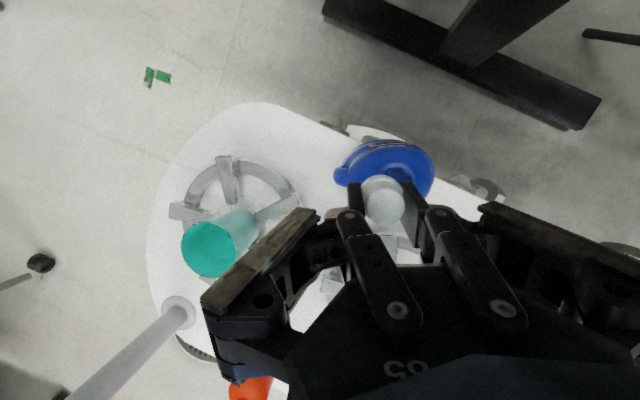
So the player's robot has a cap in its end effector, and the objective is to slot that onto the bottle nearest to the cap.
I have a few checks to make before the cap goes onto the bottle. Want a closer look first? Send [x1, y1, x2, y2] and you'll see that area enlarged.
[320, 140, 440, 260]
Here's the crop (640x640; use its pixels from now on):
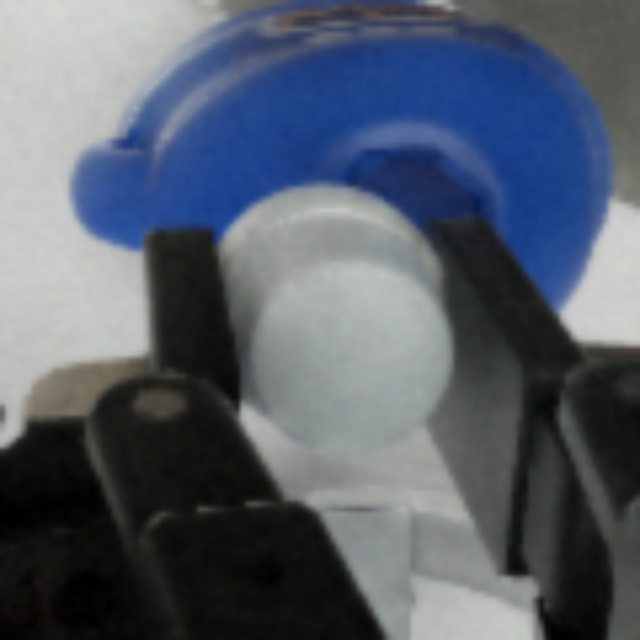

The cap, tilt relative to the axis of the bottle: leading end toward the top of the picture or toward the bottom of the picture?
up

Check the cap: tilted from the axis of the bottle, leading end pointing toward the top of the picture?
yes

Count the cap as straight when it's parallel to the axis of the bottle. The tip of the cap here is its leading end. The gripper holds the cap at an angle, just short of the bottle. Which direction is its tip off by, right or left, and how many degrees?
Left, 5 degrees

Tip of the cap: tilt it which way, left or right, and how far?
5° to the right

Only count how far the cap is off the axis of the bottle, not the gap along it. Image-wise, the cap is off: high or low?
Low

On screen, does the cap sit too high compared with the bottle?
No

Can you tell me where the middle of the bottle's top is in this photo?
[411, 235]

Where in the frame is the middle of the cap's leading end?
[317, 297]

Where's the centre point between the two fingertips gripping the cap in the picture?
[311, 305]

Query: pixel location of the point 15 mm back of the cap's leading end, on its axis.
[337, 335]

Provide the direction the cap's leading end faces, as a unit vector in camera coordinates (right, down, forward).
[0.06, -0.26, 0.96]

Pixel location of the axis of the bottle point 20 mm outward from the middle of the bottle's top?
[433, 264]

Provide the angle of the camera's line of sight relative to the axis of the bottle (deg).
10°

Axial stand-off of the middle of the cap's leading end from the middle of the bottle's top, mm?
Hard to tell from nearly end-on: probably 7 to 26 mm. A side view would help.

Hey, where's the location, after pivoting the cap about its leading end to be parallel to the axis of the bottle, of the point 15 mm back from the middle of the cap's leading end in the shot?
[325, 325]

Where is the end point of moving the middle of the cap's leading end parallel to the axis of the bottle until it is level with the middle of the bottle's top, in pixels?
[313, 282]
